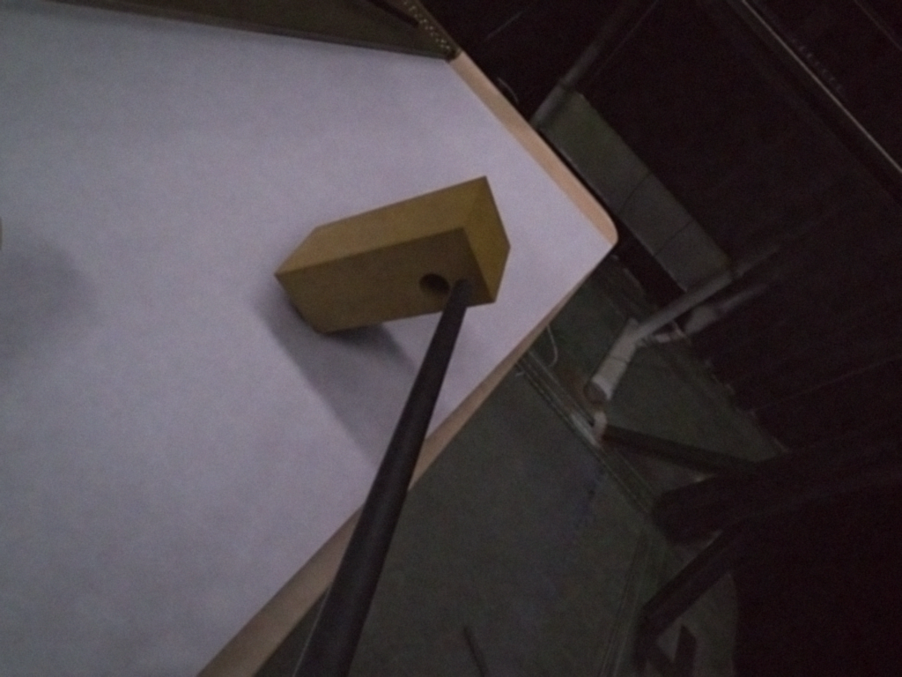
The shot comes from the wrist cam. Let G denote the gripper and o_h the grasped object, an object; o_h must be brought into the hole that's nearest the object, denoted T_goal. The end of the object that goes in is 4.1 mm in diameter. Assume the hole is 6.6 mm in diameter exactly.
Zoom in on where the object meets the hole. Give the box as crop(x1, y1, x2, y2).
crop(390, 250, 540, 400)
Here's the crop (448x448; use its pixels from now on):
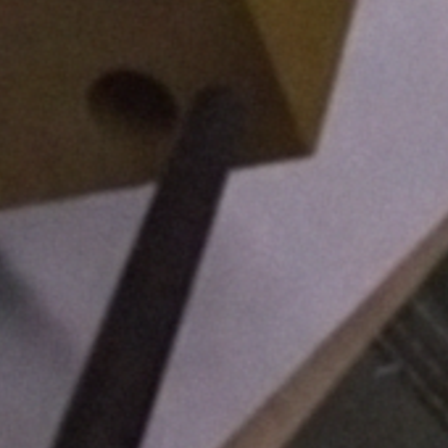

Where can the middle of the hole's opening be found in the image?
[132, 108]

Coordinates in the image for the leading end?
[222, 101]

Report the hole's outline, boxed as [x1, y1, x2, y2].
[87, 68, 178, 146]

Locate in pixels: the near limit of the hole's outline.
[146, 73]

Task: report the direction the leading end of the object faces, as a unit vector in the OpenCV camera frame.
[0.23, -0.65, 0.72]

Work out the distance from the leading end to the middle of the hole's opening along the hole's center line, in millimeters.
1.6 mm

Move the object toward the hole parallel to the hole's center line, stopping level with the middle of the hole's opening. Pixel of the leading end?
[227, 87]

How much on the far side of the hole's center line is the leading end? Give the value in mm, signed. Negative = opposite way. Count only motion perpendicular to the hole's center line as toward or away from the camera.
-4.9

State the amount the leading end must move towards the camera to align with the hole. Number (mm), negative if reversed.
-4.9
